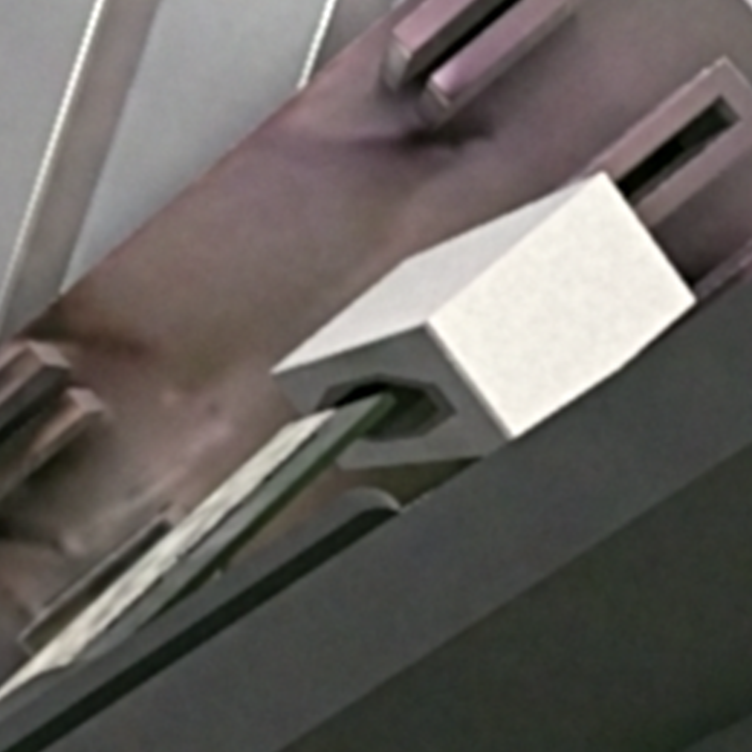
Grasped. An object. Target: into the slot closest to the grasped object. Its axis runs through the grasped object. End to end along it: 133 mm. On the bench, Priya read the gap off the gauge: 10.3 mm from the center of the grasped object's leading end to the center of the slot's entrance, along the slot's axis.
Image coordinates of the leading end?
(334, 416)
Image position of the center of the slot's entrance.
(375, 410)
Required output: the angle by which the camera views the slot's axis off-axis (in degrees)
69°
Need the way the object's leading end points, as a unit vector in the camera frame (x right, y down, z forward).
[0.71, -0.64, 0.29]
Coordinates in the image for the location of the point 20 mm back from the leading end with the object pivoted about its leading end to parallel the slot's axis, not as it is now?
(222, 510)
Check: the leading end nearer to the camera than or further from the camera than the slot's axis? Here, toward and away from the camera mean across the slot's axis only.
nearer
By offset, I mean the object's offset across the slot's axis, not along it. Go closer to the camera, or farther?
Farther.
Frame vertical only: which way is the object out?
Toward the top
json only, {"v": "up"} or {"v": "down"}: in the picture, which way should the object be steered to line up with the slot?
{"v": "down"}
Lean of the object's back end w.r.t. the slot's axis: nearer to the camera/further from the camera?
nearer
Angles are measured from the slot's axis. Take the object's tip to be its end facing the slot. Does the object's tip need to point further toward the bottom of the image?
Yes
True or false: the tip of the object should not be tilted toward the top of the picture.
True
